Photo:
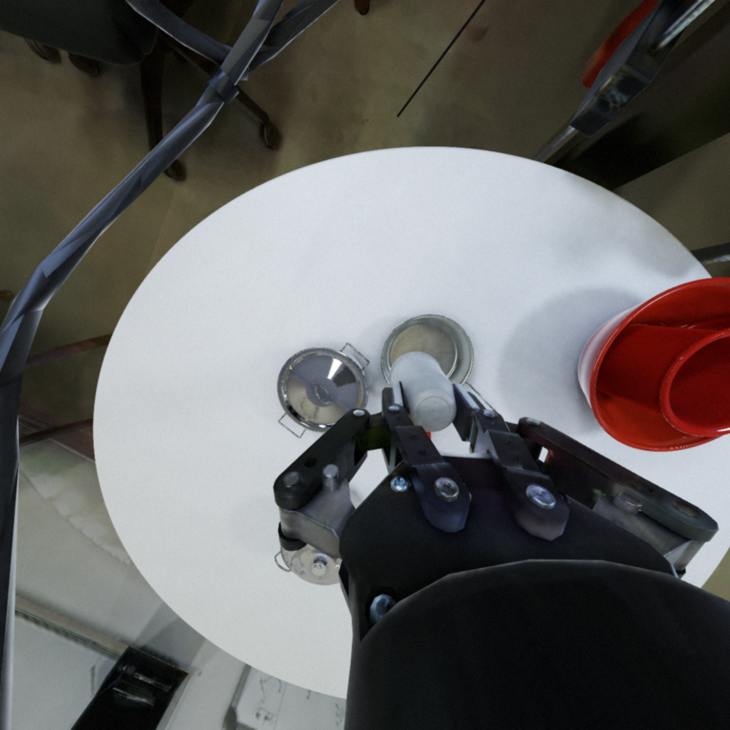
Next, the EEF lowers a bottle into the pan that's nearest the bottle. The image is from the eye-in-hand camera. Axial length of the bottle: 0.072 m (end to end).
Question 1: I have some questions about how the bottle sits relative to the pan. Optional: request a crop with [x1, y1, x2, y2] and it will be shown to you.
[320, 260, 520, 460]
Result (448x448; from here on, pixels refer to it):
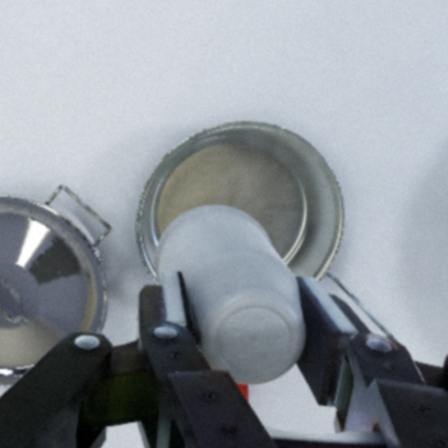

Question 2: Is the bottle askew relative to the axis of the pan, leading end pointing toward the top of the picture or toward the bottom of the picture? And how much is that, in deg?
1° down

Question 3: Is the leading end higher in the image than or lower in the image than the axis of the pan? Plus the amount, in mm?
2 mm lower

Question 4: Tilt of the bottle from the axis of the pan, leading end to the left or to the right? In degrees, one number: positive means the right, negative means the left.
0
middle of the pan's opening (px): [238, 226]
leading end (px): [212, 261]
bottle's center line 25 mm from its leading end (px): [223, 282]
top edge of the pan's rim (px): [245, 126]
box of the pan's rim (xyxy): [140, 126, 338, 316]
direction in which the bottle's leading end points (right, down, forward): [0.06, -0.24, 0.97]
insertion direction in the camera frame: [0.05, -0.26, 0.97]
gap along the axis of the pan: 49 mm
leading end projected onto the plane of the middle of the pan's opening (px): [196, 230]
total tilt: 1°
